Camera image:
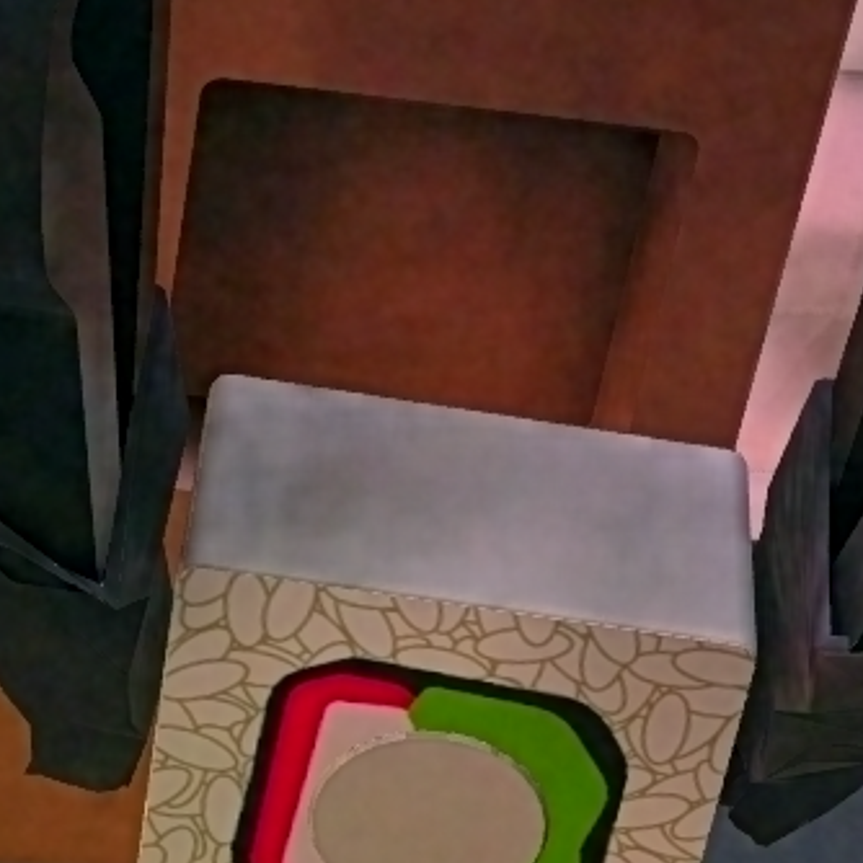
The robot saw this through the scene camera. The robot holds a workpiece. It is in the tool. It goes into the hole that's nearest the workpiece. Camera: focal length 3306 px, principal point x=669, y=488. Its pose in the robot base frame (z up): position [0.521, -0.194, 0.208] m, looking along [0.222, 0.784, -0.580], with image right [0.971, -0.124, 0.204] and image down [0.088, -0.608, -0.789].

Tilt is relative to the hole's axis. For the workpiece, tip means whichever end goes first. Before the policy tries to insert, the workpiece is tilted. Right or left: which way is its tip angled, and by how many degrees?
Right, 6.5 degrees

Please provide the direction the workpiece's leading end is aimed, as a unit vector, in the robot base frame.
[0.12, 0.99, 0.01]

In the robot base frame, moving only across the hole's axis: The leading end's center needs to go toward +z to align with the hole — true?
yes

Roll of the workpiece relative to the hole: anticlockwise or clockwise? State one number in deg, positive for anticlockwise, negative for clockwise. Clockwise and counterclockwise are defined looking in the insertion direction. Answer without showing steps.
0.8

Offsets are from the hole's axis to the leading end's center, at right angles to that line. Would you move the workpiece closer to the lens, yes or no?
Yes
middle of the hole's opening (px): x=416, y=314
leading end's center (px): x=443, y=616
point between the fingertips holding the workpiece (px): x=427, y=761
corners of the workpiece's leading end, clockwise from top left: x=213, y=365, x=751, y=447, x=649, y=840, x=157, y=772
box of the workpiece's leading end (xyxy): [157, 365, 751, 840]
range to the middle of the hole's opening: 26.2 cm
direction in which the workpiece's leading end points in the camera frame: [-0.01, -0.60, 0.80]

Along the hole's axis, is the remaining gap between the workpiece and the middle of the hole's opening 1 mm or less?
no
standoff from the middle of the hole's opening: 33.6 mm
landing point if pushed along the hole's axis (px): x=413, y=346
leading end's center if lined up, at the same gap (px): x=446, y=583
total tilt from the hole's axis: 6.6 degrees
